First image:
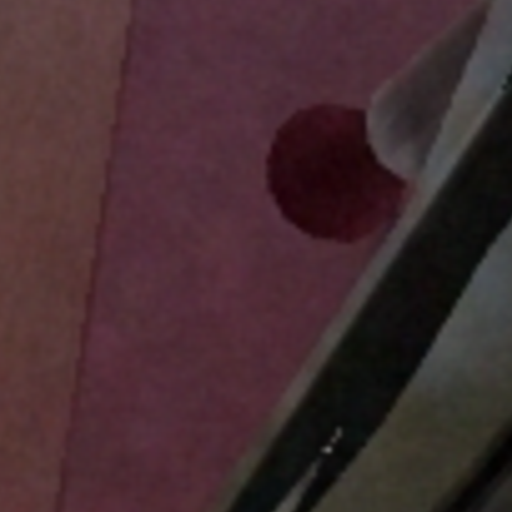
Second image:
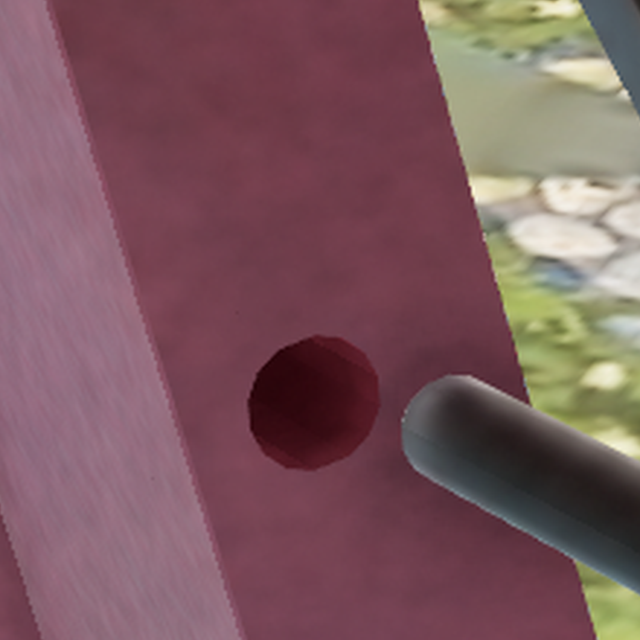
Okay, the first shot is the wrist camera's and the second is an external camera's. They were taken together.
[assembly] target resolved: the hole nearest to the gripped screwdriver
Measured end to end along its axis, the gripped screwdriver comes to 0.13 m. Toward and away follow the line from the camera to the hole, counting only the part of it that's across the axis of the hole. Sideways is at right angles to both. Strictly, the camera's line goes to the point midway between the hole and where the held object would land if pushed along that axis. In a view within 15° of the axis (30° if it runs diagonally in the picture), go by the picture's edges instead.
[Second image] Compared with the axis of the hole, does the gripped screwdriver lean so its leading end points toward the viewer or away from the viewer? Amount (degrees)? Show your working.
Leading end at x=440, y=422
20 mm back along its center line: x=601, y=512
If it were straight, that would be at x=596, y=508
The difference has a component of 6.4 px away from the viewer
At about 16.19 px/mm, that's 6.4 / 16.19 = 0.4 mm
Its rear end leans asin(0.4 / 20) = 1° that way, so its leading end points toward the viewer
So: Toward, 1°
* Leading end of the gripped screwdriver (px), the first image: x=410, y=133
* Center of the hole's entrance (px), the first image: x=336, y=172
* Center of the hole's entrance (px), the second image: x=314, y=403
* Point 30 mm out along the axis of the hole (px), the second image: x=528, y=527
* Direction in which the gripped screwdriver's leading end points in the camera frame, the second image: [-0.33, -0.22, 0.92]
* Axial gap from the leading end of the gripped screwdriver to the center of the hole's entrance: 17.0 mm
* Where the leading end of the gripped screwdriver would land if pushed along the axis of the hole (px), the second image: x=324, y=357
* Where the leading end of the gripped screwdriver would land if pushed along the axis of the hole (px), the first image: x=308, y=209
